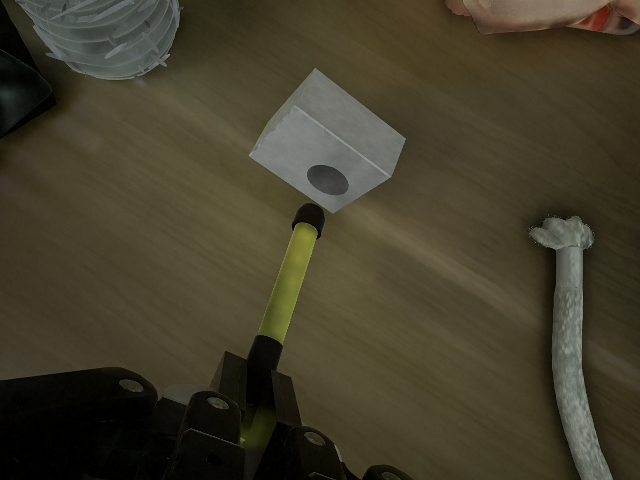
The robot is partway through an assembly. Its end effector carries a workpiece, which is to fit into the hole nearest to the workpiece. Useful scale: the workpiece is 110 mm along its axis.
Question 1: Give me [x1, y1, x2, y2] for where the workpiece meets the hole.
[210, 120, 450, 360]
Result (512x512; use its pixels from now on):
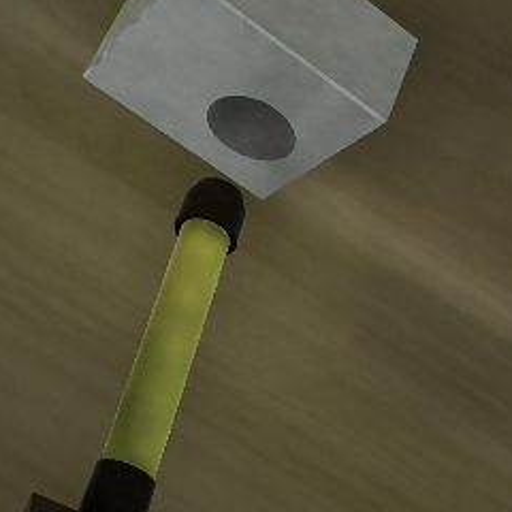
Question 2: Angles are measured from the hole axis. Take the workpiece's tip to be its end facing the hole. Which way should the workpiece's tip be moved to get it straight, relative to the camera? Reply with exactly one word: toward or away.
toward
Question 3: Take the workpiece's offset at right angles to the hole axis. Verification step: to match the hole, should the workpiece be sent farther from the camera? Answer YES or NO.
YES
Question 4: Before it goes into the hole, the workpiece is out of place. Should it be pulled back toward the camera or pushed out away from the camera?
Pushed out
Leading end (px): (219, 196)
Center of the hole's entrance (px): (251, 128)
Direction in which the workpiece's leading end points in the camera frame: [0.32, -0.77, 0.55]
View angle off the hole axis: 55°
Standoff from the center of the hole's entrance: 18.4 mm
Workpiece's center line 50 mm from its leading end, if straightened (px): (104, 446)
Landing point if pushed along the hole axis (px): (254, 119)
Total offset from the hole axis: 3.3 mm
